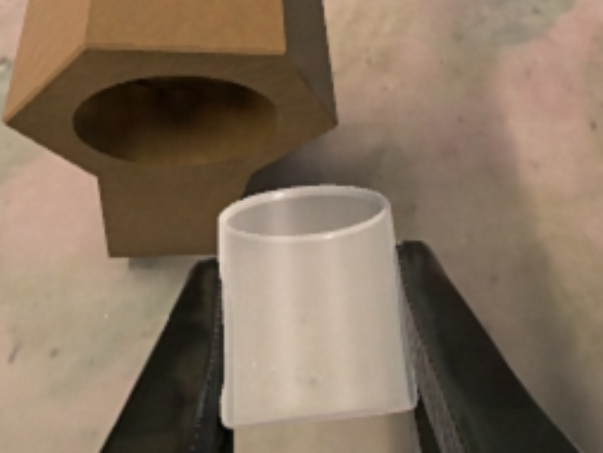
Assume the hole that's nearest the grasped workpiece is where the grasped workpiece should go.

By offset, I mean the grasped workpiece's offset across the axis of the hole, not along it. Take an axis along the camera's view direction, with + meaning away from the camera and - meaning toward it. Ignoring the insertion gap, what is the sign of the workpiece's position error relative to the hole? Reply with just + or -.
+

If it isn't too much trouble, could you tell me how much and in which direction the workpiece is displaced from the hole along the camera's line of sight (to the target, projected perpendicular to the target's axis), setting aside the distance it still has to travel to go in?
4.1 mm away from the camera

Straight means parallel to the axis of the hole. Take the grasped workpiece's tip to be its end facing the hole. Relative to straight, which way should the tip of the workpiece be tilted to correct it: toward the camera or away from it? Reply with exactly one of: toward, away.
away

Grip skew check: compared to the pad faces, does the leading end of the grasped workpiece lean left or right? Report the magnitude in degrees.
0.6° left
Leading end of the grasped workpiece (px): (304, 213)
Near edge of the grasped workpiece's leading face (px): (311, 185)
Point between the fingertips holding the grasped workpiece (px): (310, 278)
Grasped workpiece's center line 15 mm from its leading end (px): (313, 326)
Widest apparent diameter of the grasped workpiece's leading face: 171 px
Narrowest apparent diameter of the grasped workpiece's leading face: 50 px
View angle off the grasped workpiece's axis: 74.3°
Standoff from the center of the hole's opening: 13.2 mm
